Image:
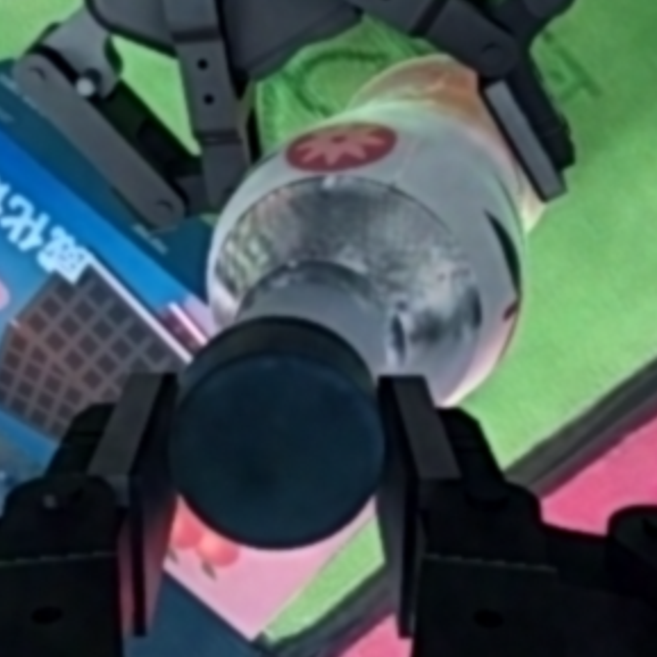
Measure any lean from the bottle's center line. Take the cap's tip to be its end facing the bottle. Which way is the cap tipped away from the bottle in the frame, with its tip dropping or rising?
dropping
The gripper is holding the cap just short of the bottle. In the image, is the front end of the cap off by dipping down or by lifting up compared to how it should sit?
down
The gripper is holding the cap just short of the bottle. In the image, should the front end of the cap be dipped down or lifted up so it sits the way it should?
up
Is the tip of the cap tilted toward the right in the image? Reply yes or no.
no
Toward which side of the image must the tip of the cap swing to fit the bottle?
Right
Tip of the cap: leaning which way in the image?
Left
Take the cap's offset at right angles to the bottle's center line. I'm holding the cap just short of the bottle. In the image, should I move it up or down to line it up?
up
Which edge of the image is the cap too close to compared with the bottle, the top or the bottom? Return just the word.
bottom
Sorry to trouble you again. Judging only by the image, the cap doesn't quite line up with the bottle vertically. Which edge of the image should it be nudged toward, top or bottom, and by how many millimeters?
Top, 2 mm
